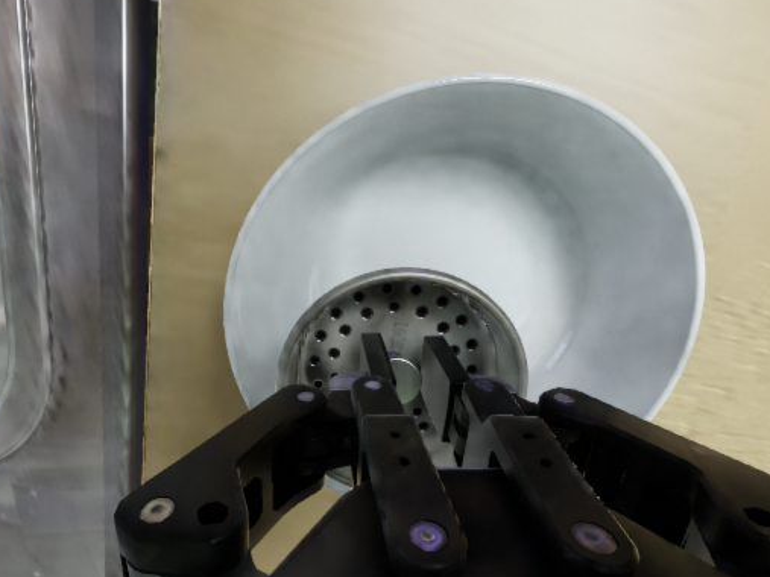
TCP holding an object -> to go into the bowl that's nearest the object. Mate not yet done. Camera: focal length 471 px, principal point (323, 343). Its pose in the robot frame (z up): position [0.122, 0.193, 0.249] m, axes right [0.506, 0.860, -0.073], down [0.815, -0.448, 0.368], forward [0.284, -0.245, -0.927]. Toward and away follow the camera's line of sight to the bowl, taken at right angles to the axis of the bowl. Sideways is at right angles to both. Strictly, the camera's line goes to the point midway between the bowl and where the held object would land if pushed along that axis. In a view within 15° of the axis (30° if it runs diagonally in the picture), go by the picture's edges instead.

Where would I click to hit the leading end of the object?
(393, 363)
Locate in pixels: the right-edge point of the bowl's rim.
(698, 257)
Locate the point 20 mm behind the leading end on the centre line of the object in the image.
(398, 388)
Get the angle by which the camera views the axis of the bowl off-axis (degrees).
23 deg
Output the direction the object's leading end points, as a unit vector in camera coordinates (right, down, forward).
[0.04, -0.37, 0.93]
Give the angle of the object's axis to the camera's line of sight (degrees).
25 deg
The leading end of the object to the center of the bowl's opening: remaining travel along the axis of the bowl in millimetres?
13 mm
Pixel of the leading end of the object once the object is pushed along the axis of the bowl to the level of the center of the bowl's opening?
(390, 349)
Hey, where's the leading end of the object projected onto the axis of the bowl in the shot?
(459, 347)
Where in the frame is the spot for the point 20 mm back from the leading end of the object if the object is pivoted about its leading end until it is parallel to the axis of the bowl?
(396, 388)
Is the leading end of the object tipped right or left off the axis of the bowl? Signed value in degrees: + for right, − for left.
-2
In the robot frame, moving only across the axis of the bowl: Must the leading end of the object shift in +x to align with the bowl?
Yes
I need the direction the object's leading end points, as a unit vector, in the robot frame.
[-0.02, -0.03, -1.00]
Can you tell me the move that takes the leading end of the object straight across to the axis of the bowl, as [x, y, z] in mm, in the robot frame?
[5.6, 23.6, 0.0]
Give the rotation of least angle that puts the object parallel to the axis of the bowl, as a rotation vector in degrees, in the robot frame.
[1, -1, 0]
